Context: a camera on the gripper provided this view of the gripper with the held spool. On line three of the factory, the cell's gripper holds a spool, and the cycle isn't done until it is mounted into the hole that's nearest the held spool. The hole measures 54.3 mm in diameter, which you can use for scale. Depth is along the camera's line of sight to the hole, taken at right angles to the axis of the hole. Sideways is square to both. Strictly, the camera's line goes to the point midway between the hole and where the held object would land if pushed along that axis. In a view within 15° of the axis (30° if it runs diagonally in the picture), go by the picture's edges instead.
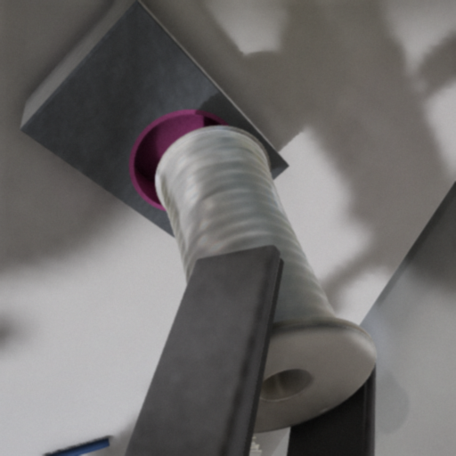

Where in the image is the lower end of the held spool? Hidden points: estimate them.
(213, 178)
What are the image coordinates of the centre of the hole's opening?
(187, 164)
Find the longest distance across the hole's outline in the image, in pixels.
105 px
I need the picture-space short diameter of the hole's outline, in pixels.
92 px
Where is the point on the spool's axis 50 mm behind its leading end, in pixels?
(239, 252)
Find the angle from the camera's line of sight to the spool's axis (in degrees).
35 deg
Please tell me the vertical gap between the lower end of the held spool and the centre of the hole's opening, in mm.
31 mm
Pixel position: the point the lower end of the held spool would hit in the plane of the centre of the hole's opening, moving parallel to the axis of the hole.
(198, 148)
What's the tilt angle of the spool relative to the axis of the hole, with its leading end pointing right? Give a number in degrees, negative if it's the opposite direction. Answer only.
5
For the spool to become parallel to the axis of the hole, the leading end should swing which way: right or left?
left
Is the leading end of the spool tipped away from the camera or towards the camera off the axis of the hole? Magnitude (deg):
towards, 2 deg
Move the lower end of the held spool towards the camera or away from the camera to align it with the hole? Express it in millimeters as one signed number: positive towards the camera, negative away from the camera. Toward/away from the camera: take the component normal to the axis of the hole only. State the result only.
-6
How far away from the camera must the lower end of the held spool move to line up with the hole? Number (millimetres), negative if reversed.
6
